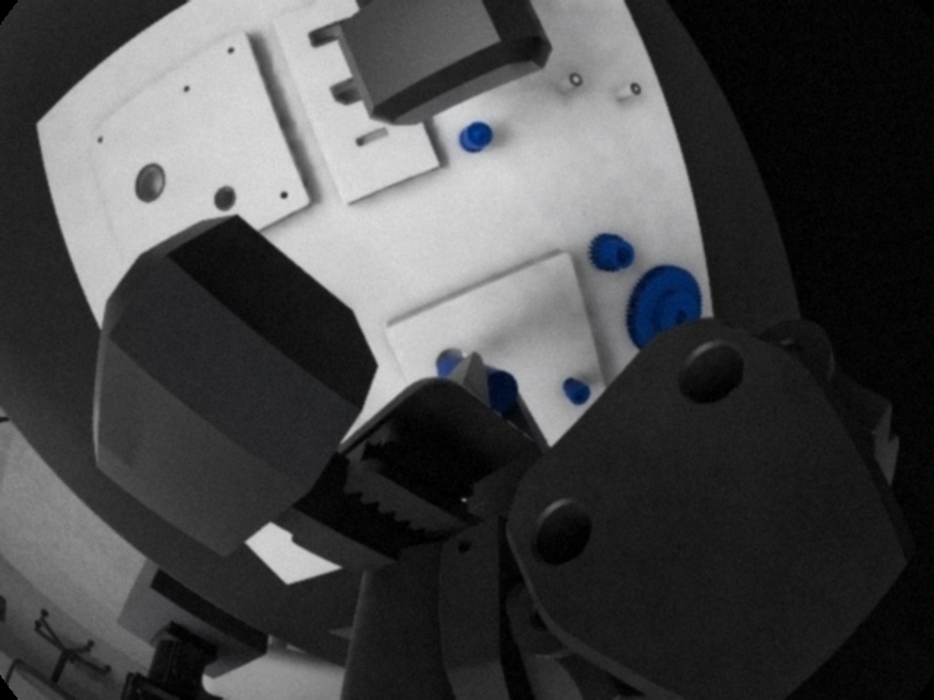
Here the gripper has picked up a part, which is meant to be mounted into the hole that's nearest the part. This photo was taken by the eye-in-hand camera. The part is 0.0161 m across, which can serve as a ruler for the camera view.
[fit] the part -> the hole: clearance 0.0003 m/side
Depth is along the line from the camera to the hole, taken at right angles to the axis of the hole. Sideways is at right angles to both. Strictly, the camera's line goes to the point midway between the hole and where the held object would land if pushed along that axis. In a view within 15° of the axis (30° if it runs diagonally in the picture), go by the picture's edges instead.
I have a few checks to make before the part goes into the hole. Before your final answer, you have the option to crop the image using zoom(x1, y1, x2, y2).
zoom(390, 300, 540, 450)
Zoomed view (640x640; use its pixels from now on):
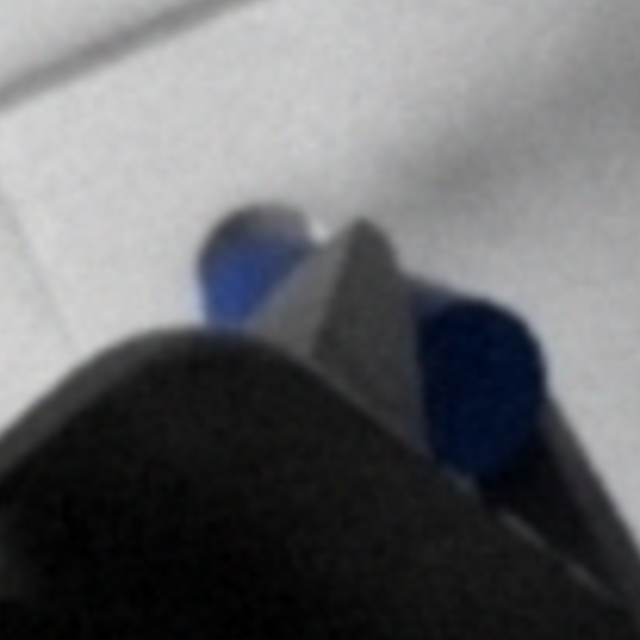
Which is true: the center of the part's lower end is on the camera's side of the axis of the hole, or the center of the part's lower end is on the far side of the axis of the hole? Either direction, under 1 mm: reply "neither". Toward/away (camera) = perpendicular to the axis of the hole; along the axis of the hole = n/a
camera's side
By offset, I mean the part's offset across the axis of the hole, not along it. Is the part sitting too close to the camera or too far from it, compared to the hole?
Too close
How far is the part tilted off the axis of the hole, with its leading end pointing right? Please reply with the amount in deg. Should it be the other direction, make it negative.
-14
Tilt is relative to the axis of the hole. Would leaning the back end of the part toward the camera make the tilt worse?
Yes
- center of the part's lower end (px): [269, 299]
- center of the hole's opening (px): [265, 268]
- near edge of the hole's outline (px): [236, 211]
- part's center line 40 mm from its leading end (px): [422, 371]
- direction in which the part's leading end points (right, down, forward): [-0.38, -0.12, 0.92]
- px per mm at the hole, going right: 8.1
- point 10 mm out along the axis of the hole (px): [281, 297]
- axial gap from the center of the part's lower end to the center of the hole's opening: 18.4 mm
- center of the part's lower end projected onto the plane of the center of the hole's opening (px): [241, 245]
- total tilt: 14°
